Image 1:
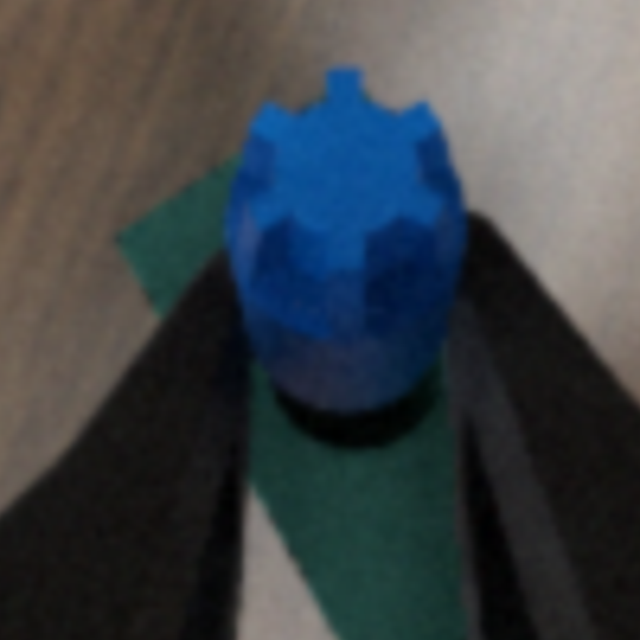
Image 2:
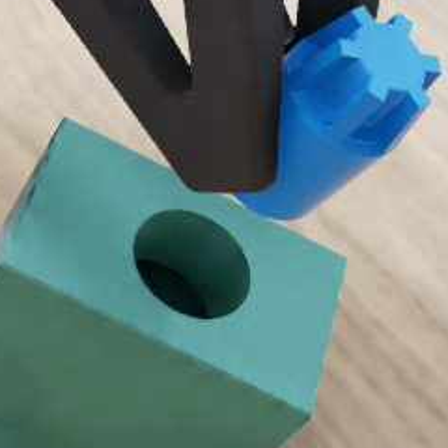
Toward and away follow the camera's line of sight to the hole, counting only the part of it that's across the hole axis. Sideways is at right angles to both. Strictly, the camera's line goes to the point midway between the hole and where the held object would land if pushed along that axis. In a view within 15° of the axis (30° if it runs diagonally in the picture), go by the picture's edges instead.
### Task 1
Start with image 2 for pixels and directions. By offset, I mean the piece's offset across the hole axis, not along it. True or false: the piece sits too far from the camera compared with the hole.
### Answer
True

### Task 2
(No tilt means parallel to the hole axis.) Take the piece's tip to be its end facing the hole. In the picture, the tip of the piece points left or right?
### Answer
left

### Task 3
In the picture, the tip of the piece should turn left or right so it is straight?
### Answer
right

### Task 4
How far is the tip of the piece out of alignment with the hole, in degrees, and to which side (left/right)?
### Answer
7 degrees, left

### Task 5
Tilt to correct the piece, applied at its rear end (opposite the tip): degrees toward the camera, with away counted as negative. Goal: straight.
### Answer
-3°

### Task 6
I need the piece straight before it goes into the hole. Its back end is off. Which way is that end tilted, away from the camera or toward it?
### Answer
Toward the camera.
